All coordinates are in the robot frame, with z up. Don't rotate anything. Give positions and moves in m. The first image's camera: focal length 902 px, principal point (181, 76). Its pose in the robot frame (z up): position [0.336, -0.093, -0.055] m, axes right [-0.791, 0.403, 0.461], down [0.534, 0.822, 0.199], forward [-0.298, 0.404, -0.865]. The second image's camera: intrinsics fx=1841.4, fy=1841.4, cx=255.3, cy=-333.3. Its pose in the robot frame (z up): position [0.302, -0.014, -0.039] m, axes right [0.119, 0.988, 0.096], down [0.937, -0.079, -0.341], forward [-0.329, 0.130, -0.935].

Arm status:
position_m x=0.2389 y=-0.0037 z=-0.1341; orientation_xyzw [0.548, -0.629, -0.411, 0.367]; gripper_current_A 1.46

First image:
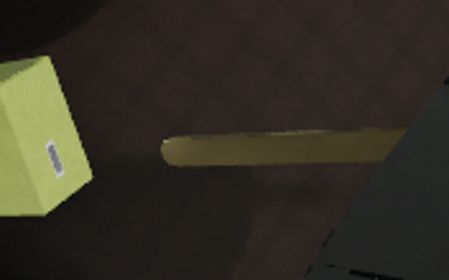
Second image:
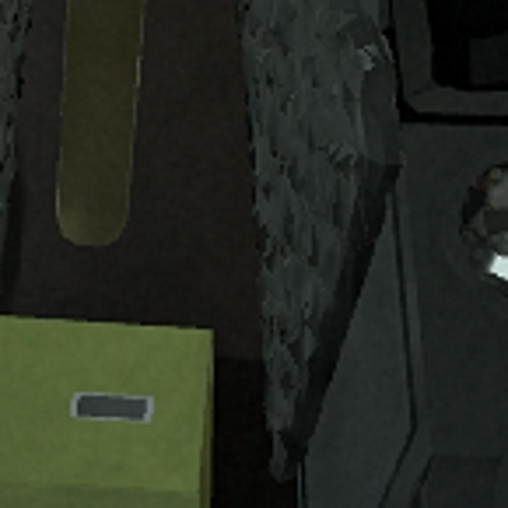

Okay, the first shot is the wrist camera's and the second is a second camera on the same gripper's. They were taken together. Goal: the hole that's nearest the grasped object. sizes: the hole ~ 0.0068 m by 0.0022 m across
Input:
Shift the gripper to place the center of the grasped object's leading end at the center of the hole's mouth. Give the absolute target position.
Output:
x=0.2534 y=-0.0026 z=-0.1617
